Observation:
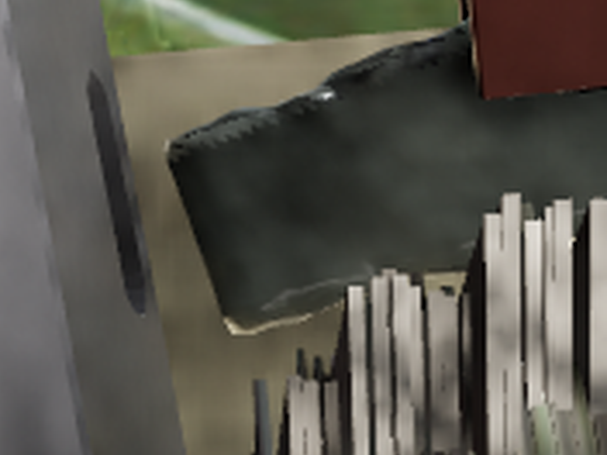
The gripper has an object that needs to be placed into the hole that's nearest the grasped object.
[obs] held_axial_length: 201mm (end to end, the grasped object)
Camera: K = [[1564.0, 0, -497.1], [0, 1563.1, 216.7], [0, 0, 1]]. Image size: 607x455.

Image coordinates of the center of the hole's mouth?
(117, 192)
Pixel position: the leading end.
(193, 239)
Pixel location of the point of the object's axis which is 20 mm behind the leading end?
(403, 172)
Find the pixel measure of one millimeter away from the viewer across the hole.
2.3
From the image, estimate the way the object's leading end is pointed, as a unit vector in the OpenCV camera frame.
[-0.82, 0.34, 0.47]
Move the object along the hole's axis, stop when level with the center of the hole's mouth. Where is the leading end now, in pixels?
(160, 244)
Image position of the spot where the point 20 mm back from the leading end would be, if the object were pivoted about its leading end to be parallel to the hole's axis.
(413, 205)
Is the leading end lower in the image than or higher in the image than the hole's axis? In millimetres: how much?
5.9 mm lower
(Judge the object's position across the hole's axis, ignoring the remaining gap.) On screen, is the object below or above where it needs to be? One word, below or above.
below
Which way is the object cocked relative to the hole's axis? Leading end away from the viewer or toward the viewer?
Toward
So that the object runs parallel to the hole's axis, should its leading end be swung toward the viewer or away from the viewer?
Away
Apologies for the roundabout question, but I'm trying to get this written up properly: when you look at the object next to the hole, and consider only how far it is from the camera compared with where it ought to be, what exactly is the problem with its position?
It's too far from the camera
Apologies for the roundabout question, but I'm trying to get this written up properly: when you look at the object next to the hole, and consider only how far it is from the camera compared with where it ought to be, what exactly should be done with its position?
Move it closer to the camera
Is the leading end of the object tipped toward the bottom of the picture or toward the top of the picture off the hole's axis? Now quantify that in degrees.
9° down
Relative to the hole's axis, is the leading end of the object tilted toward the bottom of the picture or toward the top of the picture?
Down
